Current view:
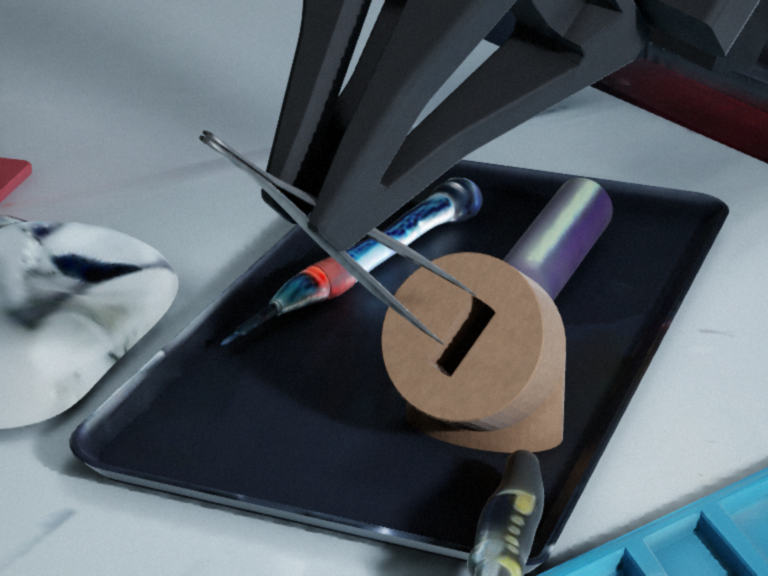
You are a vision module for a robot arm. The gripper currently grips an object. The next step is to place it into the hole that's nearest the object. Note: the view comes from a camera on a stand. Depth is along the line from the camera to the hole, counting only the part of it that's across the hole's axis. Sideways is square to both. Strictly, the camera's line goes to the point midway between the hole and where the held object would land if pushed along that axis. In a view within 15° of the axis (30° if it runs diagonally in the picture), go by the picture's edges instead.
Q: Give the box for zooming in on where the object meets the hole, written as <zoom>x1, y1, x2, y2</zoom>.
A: <zoom>380, 260, 570, 450</zoom>
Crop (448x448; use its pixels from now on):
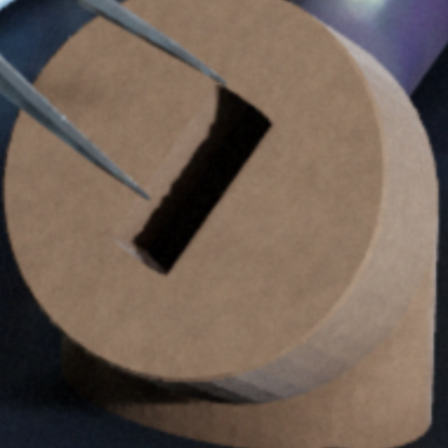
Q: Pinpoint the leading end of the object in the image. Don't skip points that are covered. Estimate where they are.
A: (186, 140)
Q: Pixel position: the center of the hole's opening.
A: (191, 179)
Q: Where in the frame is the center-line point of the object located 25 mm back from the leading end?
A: (99, 77)
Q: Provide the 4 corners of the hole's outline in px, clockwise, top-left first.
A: (218, 80), (274, 121), (164, 278), (108, 237)
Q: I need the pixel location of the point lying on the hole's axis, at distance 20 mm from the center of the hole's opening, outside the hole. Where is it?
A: (127, 146)
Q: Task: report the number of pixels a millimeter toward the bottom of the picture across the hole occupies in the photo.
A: 10.1
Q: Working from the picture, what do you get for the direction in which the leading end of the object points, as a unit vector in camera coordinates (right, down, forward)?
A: [0.35, 0.25, 0.90]
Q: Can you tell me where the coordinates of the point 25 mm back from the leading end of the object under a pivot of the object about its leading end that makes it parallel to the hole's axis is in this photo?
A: (103, 96)
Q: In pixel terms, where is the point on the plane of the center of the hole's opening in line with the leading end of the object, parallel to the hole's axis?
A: (224, 160)
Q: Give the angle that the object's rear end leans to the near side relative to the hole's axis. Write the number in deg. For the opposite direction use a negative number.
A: -3
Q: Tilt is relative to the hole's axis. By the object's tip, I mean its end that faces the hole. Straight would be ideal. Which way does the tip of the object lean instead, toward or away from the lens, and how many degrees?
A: Toward the lens, 3°
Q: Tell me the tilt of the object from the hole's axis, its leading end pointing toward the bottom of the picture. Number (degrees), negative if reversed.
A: 3
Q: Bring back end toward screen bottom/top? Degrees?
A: Toward screen bottom, 3°
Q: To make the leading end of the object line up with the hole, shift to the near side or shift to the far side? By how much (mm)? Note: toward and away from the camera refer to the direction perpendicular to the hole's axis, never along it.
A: 2.1 mm to the far side
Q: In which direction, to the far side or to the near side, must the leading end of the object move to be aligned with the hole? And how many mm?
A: 2.1 mm to the far side
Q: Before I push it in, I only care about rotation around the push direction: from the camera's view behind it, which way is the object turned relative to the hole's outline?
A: Counterclockwise
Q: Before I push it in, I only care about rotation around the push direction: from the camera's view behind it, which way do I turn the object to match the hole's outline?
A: Clockwise
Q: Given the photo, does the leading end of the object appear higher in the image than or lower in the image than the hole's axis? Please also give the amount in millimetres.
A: 3.1 mm higher
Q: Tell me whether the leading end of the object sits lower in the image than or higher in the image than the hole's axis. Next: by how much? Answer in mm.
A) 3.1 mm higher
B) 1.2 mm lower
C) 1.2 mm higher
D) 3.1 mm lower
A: A
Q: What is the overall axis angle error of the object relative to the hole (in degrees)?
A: 4
